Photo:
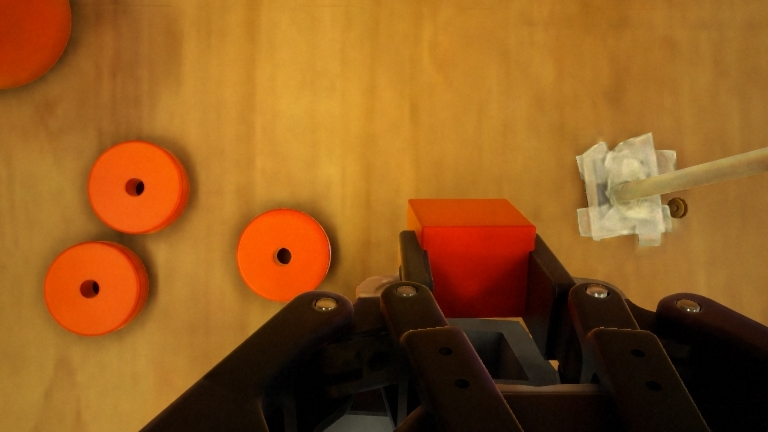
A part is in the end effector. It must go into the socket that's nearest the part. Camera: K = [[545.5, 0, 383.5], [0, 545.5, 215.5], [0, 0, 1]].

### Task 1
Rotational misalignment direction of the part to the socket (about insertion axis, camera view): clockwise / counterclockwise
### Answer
counterclockwise

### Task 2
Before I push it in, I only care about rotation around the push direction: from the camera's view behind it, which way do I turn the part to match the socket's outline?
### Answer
Clockwise

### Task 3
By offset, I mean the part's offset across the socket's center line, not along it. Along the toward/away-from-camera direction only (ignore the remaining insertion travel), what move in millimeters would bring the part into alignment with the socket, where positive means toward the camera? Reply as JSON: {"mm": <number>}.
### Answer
{"mm": 7}

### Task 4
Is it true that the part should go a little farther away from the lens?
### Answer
No

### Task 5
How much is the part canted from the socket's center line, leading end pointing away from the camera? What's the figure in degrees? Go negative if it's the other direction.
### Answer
6

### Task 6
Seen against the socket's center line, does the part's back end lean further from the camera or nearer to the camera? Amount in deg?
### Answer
6° nearer

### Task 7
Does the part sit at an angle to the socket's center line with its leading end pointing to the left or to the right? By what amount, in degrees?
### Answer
3° right

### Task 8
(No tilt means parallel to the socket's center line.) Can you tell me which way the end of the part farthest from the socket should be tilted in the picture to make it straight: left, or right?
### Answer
Right

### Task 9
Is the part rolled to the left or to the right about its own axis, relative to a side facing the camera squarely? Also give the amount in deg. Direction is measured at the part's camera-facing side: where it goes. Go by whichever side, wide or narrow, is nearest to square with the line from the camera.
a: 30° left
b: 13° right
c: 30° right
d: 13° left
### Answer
b

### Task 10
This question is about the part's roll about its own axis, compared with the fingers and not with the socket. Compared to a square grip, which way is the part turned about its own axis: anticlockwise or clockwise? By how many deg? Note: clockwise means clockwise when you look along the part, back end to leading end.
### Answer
2° anticlockwise
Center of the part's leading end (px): (463, 295)
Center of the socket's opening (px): (458, 350)
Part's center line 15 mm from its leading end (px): (465, 251)
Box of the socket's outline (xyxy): [397, 325, 532, 381]
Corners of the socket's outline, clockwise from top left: (397, 325), (501, 332), (532, 381), (404, 373)

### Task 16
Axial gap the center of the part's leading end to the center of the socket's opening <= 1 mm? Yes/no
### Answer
No
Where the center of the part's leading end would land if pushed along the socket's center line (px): (458, 341)
